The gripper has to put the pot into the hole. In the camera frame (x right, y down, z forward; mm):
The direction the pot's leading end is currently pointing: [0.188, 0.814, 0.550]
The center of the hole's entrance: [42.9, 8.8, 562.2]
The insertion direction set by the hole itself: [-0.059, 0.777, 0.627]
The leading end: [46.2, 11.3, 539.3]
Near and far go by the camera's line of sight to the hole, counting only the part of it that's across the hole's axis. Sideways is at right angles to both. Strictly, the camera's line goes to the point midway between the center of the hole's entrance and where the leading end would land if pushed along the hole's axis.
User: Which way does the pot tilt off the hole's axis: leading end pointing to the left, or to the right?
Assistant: Right
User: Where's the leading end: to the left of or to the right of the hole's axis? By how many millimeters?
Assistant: Right, 5.5 mm
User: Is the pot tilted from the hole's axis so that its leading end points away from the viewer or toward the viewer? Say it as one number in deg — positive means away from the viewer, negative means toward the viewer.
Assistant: -3
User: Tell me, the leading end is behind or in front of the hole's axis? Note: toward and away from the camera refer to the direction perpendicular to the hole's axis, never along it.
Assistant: In front
